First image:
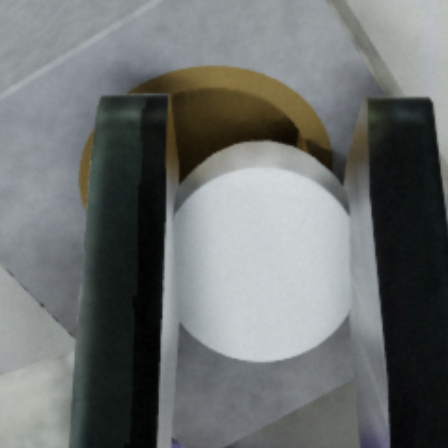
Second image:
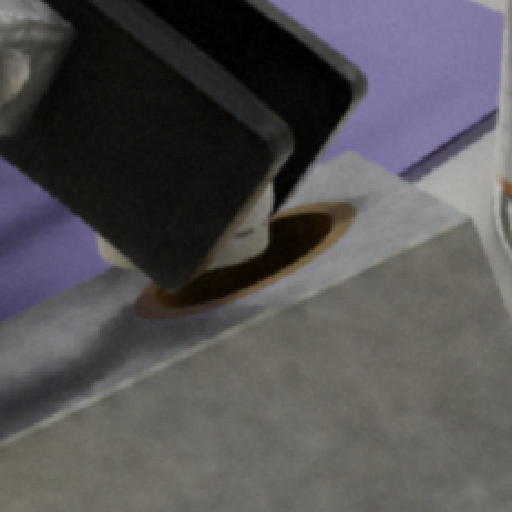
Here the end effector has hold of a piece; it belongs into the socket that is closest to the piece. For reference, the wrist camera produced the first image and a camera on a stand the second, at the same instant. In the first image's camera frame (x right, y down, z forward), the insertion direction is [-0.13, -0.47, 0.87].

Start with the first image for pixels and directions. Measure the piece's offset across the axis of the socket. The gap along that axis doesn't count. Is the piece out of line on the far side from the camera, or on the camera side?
On the far side from the camera, 4 mm.
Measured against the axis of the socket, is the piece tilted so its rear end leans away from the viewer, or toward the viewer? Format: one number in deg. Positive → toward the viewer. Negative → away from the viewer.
21
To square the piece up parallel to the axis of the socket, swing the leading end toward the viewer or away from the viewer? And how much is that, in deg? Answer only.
toward, 21°
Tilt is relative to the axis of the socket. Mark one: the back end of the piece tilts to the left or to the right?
left
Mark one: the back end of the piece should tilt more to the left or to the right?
right
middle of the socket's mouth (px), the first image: (207, 177)
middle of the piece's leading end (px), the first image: (260, 227)
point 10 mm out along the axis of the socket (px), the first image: (215, 229)
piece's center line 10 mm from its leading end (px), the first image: (261, 255)
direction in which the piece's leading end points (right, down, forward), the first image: [-0.01, -0.13, 0.99]
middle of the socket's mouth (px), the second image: (243, 258)
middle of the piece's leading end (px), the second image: (183, 246)
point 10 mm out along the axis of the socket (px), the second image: (209, 186)
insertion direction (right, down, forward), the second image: [0.42, 0.83, 0.36]
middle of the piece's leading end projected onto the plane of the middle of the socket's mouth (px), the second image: (202, 285)
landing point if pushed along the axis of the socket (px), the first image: (254, 199)
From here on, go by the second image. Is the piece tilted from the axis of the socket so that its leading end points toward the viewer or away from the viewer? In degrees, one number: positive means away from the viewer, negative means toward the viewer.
4
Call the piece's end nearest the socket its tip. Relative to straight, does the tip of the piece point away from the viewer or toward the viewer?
away
